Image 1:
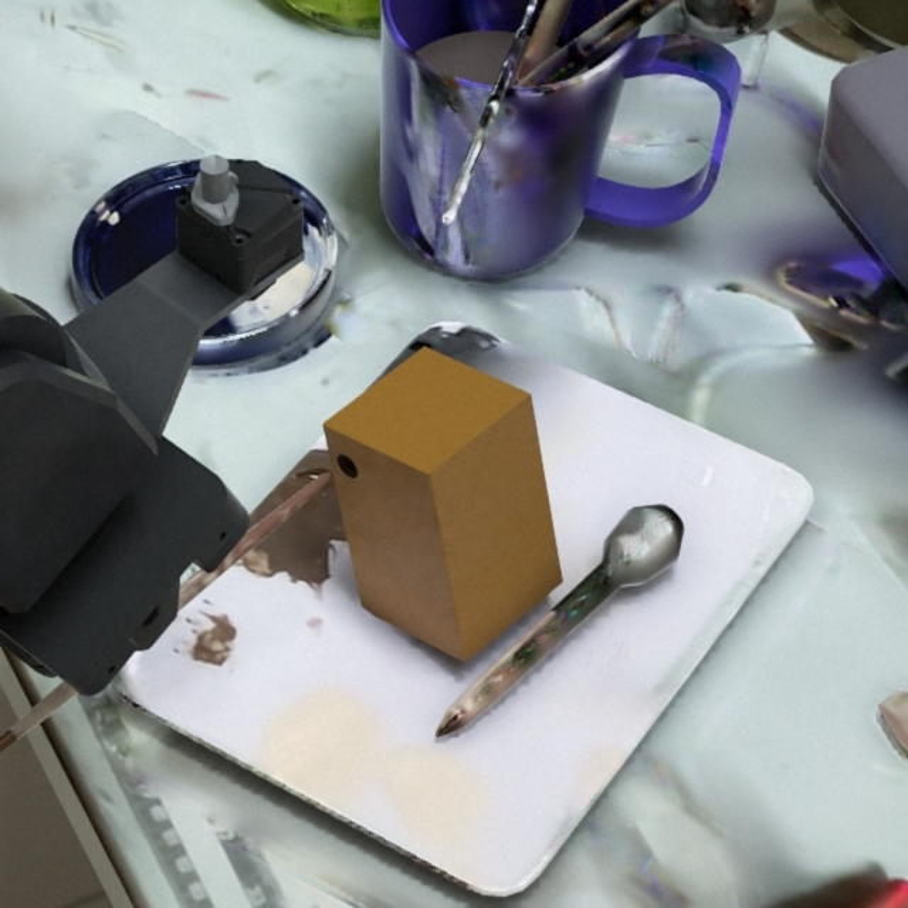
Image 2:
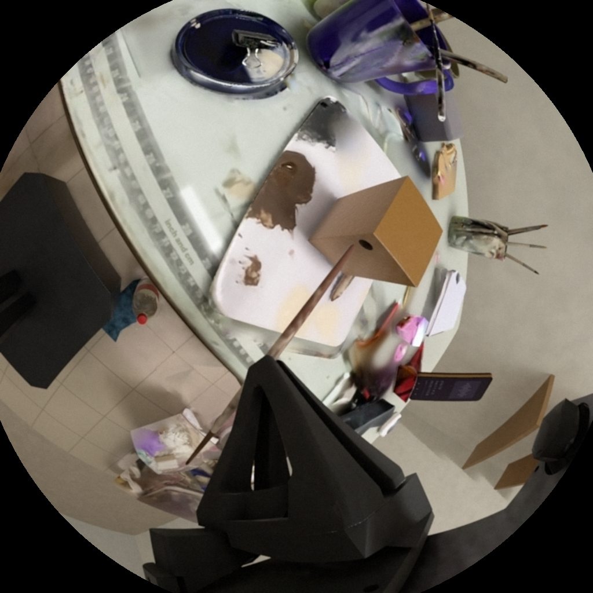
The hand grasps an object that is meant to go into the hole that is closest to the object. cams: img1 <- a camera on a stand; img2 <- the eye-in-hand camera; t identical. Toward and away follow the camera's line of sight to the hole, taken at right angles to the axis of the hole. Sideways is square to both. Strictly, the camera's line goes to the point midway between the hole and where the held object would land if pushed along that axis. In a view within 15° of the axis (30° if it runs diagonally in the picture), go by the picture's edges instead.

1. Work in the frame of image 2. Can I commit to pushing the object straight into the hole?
No. Swing the object's back end 2° to the right and 2° nearer to the camera, pivoting on its leading end. Move the object 5 mm to the right. Then guide it straight in.
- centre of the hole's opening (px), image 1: [347, 466]
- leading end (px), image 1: [329, 474]
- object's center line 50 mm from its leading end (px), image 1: [209, 572]
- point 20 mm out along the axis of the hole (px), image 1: [300, 502]
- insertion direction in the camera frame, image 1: [0.68, -0.53, 0.51]
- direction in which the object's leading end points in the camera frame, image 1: [0.68, -0.57, 0.47]
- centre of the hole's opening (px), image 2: [365, 244]
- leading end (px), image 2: [354, 245]
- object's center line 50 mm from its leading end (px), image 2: [294, 325]
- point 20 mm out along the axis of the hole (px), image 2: [345, 276]
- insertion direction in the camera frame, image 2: [0.57, -0.82, 0.07]
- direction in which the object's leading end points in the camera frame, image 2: [0.60, -0.80, 0.03]
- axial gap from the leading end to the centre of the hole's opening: 4 mm
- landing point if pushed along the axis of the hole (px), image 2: [357, 239]
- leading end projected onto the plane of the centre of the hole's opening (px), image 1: [338, 467]
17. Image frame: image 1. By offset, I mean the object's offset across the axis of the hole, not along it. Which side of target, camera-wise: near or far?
Far.
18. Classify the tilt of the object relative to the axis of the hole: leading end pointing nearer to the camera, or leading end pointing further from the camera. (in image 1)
nearer
